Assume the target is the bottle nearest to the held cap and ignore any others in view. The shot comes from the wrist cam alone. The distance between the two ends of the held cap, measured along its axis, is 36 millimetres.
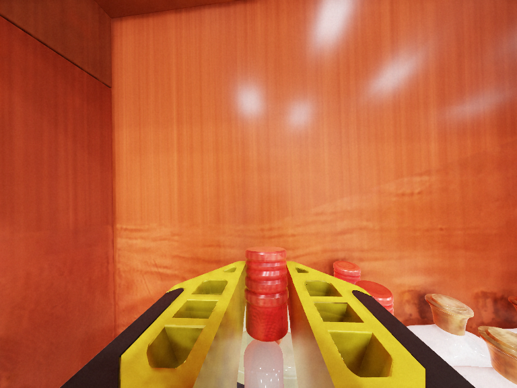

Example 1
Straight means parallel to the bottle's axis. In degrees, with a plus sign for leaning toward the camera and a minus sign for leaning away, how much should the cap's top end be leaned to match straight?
+12°

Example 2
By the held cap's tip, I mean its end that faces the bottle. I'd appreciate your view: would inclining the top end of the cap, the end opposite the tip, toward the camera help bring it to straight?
Yes

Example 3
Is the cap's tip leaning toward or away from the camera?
It's leaning toward the camera.

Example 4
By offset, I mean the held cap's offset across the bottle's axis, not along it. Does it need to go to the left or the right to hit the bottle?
left

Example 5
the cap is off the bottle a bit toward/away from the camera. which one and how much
away, 2.6 mm
